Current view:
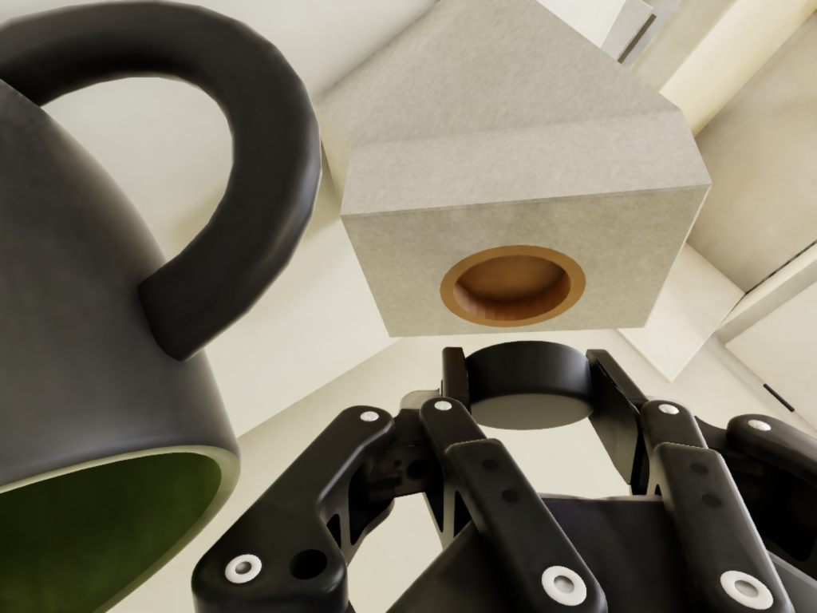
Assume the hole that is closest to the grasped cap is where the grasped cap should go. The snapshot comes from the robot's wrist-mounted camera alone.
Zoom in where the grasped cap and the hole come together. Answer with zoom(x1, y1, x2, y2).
zoom(370, 220, 610, 460)
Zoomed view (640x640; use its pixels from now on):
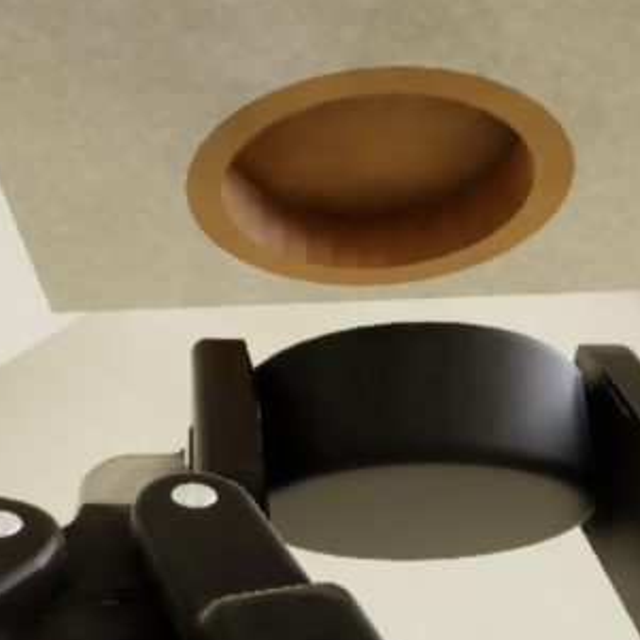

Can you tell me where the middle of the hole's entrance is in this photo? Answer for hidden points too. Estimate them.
(375, 189)

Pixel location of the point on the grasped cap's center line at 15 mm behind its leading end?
(414, 500)

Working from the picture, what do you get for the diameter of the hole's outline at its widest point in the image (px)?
313 px

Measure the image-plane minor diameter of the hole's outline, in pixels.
175 px

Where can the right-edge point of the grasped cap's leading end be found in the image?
(580, 378)

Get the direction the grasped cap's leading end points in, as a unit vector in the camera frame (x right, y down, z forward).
[0.04, -0.87, 0.49]

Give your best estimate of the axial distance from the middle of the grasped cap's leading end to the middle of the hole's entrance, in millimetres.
31.4 mm

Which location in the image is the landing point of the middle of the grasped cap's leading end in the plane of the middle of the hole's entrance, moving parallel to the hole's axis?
(388, 187)

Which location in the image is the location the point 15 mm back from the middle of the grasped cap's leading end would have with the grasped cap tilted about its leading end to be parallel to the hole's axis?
(414, 498)

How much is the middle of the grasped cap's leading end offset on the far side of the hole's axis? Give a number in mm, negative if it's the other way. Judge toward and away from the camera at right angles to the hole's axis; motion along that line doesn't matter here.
-0.3

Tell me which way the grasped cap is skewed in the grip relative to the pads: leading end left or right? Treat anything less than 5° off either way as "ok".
ok

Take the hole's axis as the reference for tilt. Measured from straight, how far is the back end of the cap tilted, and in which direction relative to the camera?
4°, away from the camera

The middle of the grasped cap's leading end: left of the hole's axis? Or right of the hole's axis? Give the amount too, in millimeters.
Right, 1.8 mm

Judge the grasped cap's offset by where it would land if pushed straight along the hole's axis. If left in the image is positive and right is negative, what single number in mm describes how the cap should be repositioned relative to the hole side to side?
+1.8 mm
